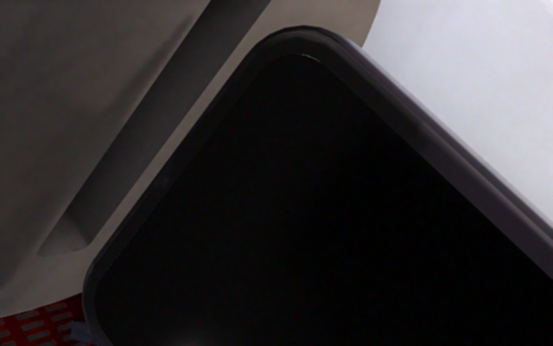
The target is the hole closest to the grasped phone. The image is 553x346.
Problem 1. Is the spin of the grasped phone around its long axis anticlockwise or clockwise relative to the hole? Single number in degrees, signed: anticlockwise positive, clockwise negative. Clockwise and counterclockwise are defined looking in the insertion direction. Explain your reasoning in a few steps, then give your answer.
Across its leading end, its midline runs from (94, 271) to (276, 30)
Matched to the hole, that would run from (95, 271) to (276, 29)
So it's rolled about 1° clockwise
=> -1
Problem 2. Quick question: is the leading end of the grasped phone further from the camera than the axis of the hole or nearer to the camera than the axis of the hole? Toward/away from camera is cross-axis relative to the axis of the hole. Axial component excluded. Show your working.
Leading end at (175, 164), hole at (152, 125)
Gap along the axis ≈ 11.2 mm
Pushed straight in, it lands at (146, 125)
Its miss has a component of 3.6 px nearer to the camera
Scale that way ≈ 2.69 px/mm
Offset = 3.6 / 2.69 = 1.3 mm
=> nearer
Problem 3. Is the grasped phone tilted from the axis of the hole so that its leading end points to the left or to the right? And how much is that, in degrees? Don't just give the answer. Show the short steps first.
Leading end at (175, 164)
30 mm back along its center line: (276, 278)
If it were straight, that would be at (265, 284)
The difference has a component of 11.8 px to the right
At about 5.59 px/mm, that's 11.8 / 5.59 = 2.1 mm
Its back end leans asin(2.1 / 30) = 4° that way, so its leading end points to the left
=> 4 degrees left
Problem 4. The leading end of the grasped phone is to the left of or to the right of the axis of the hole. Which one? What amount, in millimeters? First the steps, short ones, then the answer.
Leading end at (175, 164), hole at (152, 125)
Gap along the axis ≈ 11.2 mm
Pushed straight in, it lands at (146, 125)
Its miss has a component of 5.4 px to the left
Scale that way ≈ 4.89 px/mm
Offset = 5.4 / 4.89 = 1.1 mm
=> 1.1 mm left
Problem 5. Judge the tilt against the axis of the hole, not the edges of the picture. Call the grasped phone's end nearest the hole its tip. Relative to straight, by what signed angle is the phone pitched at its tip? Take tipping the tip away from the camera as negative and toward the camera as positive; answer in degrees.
+5°
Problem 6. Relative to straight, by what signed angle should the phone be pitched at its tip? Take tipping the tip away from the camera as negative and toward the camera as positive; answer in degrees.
-5°
